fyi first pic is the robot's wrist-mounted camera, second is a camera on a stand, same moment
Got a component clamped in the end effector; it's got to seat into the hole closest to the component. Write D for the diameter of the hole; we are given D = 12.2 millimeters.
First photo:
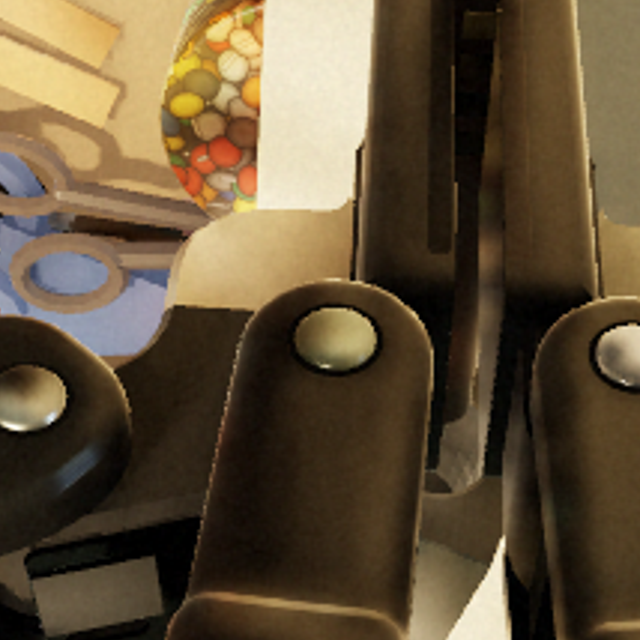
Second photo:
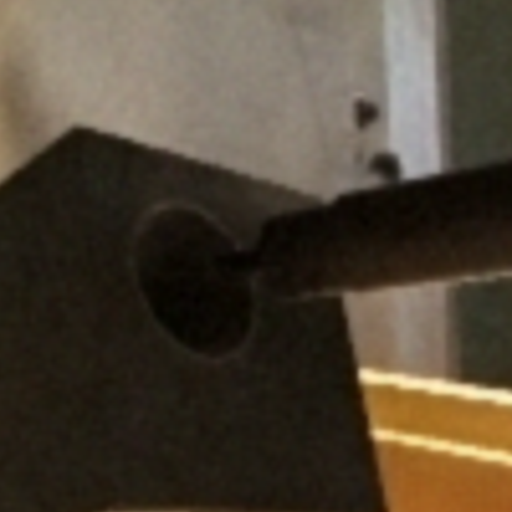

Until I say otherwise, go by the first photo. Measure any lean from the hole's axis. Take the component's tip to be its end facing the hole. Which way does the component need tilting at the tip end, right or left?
Left
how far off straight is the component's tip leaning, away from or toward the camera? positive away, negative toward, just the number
-11°
